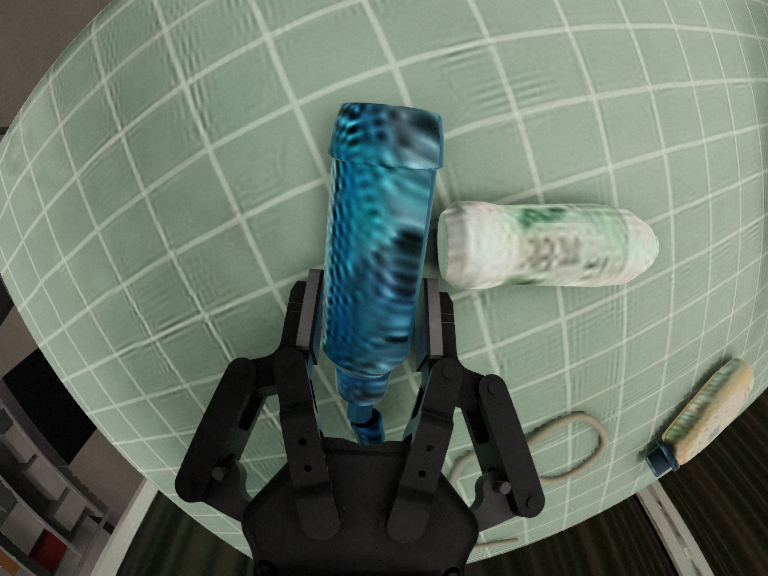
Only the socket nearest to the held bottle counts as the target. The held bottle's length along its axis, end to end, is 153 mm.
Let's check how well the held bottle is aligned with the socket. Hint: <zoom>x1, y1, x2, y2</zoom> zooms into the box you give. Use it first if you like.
<zoom>290, 350, 410, 470</zoom>
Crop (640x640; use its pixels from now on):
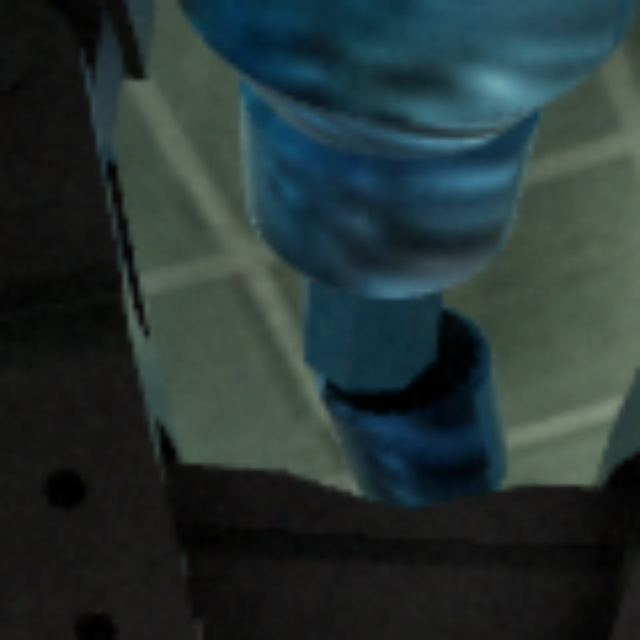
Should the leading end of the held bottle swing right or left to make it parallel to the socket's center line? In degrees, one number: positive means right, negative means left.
14
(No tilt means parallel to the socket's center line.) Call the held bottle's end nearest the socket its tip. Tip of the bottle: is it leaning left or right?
Left.
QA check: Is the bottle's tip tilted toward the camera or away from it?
The tip is tilted 9° away from the camera.
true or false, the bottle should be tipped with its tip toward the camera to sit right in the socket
true
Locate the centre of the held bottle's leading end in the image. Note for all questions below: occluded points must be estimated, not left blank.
(367, 341)
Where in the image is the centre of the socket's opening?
(400, 358)
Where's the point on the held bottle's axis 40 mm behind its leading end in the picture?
(395, 58)
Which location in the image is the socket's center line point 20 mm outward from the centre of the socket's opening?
(362, 218)
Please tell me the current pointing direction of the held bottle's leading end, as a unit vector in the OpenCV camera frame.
[-0.11, 0.88, 0.47]
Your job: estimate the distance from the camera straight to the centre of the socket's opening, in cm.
19.3 cm
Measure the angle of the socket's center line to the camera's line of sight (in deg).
47°
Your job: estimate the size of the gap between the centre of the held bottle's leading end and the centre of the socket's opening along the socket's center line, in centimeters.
0.31 cm
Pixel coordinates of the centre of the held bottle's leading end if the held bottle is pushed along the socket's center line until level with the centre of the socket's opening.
(373, 362)
